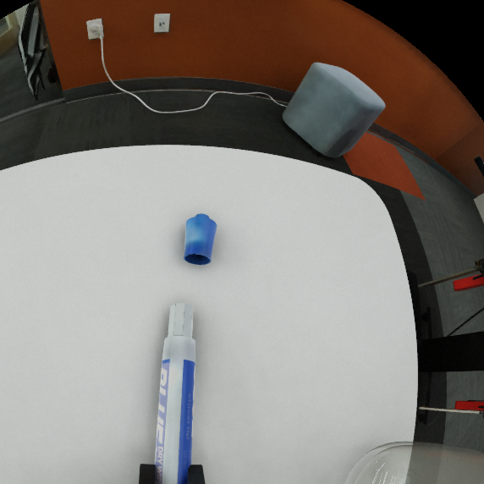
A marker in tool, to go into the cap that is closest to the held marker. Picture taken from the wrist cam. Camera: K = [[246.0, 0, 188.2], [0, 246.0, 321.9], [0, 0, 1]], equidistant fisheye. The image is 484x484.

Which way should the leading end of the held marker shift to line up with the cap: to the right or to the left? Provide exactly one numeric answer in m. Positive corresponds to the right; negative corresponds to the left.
0.005
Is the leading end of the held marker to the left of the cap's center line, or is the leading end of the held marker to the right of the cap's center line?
left
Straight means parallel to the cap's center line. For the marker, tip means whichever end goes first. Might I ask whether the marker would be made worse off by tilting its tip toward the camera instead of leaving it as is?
No
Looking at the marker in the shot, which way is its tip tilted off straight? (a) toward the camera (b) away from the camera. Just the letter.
b
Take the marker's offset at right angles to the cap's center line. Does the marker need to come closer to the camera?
Yes.
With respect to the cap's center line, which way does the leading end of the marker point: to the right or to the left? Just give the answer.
left
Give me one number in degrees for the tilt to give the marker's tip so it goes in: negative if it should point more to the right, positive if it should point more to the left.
-3°
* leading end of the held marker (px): (182, 308)
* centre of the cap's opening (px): (197, 259)
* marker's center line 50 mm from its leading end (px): (176, 400)
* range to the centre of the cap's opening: 14.1 cm
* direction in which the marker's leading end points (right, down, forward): [0.05, -0.92, 0.38]
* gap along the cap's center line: 0.028 m
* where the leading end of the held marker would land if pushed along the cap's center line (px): (188, 260)
